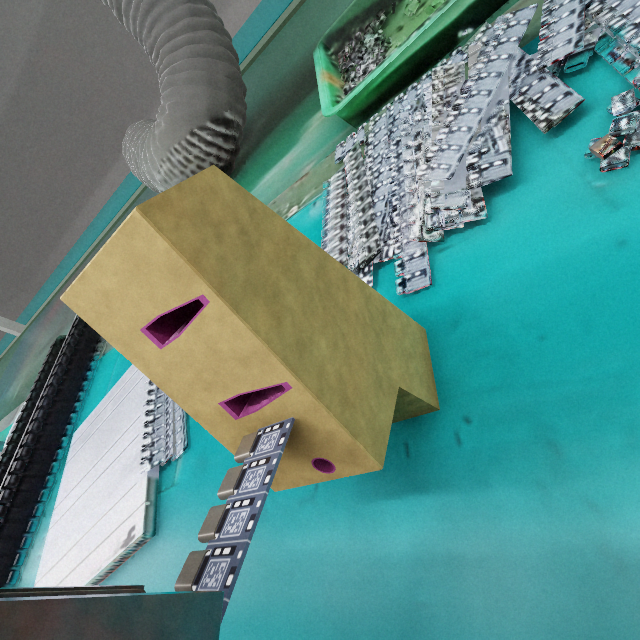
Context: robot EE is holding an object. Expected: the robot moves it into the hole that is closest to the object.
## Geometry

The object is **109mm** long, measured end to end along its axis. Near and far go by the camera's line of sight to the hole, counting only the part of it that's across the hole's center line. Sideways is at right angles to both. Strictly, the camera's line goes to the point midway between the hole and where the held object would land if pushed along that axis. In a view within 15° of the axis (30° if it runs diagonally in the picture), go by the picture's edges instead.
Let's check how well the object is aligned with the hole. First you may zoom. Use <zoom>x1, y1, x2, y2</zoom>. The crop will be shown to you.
<zoom>80, 260, 420, 600</zoom>
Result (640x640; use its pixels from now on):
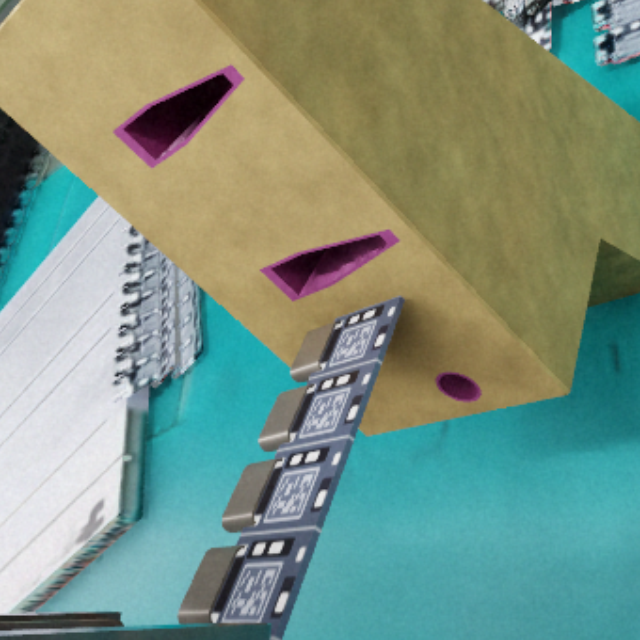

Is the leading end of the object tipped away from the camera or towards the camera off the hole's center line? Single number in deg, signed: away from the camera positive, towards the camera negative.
-1

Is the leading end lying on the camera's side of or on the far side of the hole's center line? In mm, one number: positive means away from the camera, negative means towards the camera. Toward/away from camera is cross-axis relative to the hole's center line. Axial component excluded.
7.1

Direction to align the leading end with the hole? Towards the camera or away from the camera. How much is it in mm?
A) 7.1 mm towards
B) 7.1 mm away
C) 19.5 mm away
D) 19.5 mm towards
A

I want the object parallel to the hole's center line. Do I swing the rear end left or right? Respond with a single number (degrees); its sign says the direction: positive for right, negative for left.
-4

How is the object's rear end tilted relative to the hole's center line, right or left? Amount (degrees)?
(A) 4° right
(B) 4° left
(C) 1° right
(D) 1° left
A

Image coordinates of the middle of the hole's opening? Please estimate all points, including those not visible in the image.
(331, 262)

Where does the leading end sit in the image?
(359, 312)

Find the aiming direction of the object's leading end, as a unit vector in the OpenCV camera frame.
[0.24, -0.62, 0.75]

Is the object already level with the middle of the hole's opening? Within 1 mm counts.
Yes

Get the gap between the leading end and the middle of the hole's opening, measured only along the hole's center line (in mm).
0.6 mm

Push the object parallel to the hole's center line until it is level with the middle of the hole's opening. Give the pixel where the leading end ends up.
(360, 309)

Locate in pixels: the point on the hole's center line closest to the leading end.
(329, 265)
